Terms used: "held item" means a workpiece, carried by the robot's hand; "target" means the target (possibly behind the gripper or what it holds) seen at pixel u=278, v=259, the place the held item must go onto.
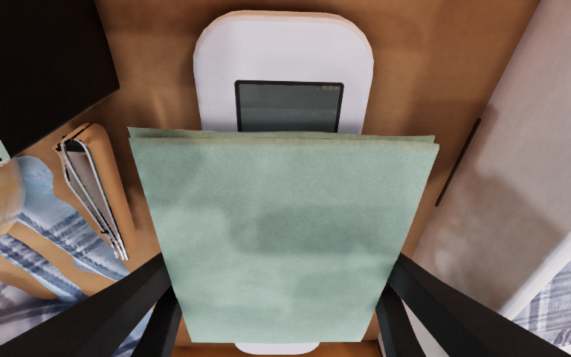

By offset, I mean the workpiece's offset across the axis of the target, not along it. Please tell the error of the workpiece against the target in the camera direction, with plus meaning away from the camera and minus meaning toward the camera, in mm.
-2.8 mm

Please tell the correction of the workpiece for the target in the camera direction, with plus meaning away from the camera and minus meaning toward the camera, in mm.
+2.8 mm

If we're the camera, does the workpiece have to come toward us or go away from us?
away from us
